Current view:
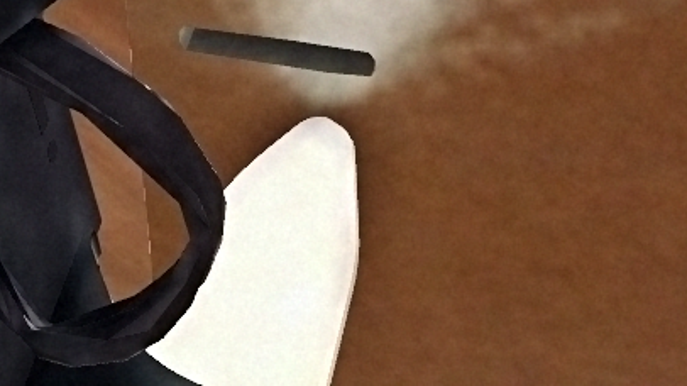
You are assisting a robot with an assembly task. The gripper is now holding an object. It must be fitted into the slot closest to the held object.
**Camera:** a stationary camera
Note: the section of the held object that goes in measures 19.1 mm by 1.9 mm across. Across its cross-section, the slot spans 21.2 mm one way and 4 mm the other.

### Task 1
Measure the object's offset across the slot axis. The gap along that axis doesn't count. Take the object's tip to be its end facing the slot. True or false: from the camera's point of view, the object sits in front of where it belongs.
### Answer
False
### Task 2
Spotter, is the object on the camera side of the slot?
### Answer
No
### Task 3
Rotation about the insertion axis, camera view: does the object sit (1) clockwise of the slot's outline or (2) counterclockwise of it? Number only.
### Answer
2
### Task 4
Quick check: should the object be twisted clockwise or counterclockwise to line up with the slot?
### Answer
clockwise
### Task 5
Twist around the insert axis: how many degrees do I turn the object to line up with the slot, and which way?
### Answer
21°, clockwise
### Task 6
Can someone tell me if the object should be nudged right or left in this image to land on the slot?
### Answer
It should be nudged left.
